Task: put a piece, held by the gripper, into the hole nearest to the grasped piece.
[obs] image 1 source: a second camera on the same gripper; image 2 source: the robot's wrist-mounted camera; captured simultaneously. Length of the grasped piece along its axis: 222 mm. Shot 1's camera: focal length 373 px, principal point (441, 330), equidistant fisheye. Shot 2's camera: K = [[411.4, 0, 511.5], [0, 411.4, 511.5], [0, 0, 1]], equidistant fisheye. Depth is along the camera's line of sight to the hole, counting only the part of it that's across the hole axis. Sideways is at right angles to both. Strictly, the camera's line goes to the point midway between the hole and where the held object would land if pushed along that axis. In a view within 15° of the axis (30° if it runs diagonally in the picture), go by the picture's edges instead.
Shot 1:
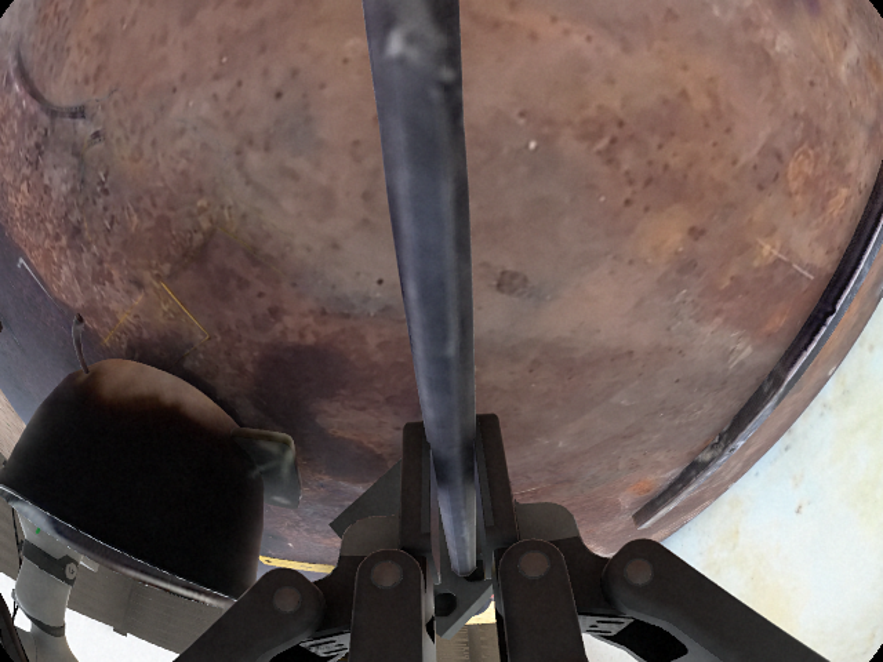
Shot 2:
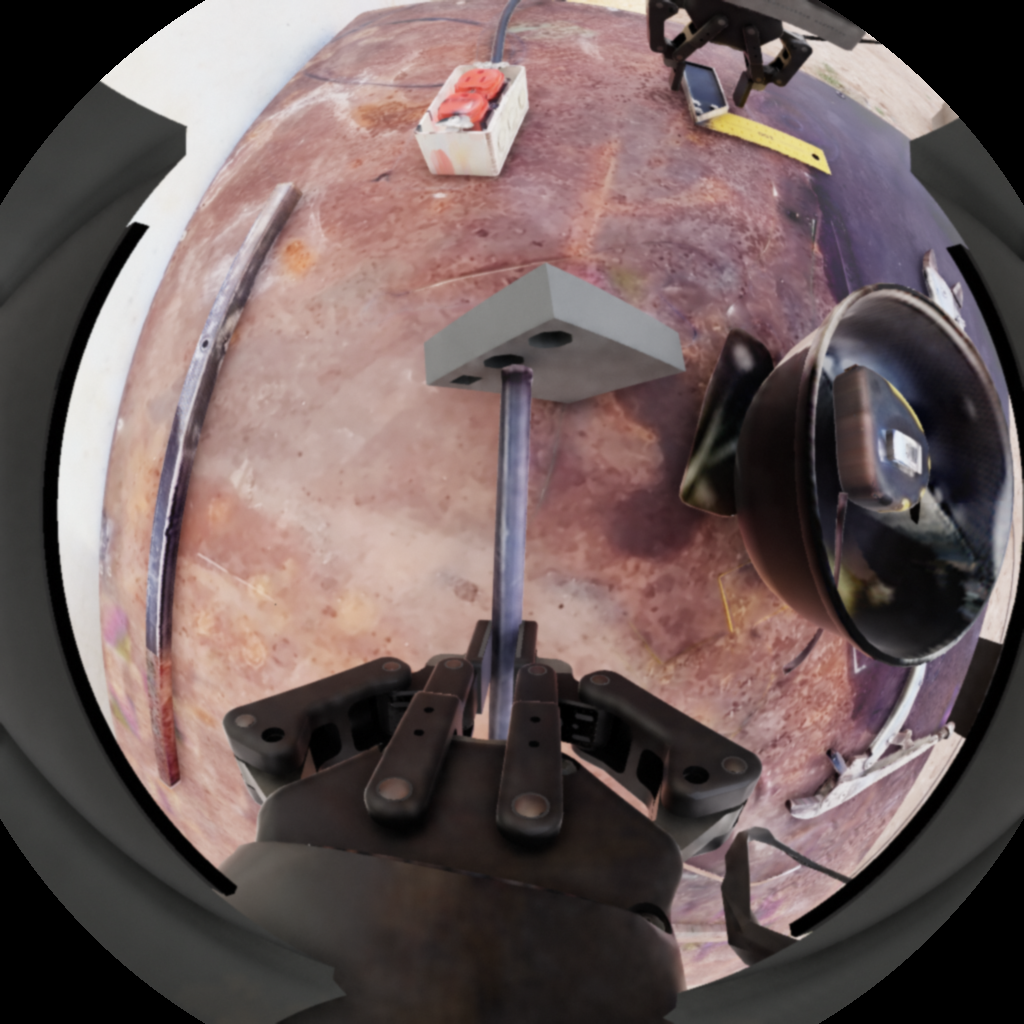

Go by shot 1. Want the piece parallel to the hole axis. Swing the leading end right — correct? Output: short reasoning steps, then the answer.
Leading end at (463, 565)
50 mm back along its center line: (460, 534)
If it were straight, that would be at (442, 534)
The difference has a component of 15.4 px right
At about 2.5 px/mm, that's 15.4 / 2.5 = 6.2 mm
Its back end leans asin(6.2 / 50) = 7° that way, so its leading end points left
Answer: Yes
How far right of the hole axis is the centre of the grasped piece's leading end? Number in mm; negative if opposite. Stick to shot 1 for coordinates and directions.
-4.0
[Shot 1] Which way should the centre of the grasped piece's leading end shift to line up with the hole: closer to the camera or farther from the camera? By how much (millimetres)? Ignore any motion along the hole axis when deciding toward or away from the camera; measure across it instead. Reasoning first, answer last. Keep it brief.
Shot 1: leading end at (463, 565), hole at (474, 567)
Shot 2: leading end at (517, 367), hole at (503, 361)
Let g be the gap along the axis, d the offset away from shot 1's camera, and s the offset to the right in shot 1
s ≈ -4.0 mm
In shot 1 it looks 3.7 mm out along the axis: 0.29 g + 0.96 d + 0.03 s = 3.7
In shot 2 it looks 3.0 mm out along the axis: 0.94 g + 0.29 d + 0.16 s = 3.0
Solving: g = 2.9 mm, d = 3.1 mm
Answer: Closer, 3.1 mm
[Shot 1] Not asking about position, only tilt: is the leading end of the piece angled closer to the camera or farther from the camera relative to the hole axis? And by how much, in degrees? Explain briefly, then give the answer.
If it were straight, the piece would be seen about 18° from end-on
It's seen about 15° from end-on
Its back end leans 18 - 15 = 3° closer to the camera, so its leading end points farther from the camera
Answer: Farther, 3 degrees
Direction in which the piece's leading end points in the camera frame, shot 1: [0.07, 0.78, 0.62]
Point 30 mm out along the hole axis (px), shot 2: (511, 435)
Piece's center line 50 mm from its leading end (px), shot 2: (512, 494)
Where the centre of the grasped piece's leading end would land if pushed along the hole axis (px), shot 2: (516, 361)
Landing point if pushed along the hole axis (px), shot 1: (464, 567)
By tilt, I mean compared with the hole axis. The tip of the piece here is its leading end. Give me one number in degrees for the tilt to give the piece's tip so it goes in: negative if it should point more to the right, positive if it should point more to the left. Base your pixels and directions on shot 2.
+8°
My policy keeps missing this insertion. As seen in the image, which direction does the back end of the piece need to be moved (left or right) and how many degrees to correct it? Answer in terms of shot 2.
Right, 8 degrees
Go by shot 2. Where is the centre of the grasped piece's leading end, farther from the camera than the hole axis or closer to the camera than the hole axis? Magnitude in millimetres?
Farther, 0.9 mm
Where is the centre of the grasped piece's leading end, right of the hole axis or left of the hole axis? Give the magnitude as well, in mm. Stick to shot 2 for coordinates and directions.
Right, 5.1 mm
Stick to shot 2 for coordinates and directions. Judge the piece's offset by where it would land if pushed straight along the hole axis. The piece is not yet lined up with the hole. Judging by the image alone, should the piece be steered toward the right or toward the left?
Toward the left
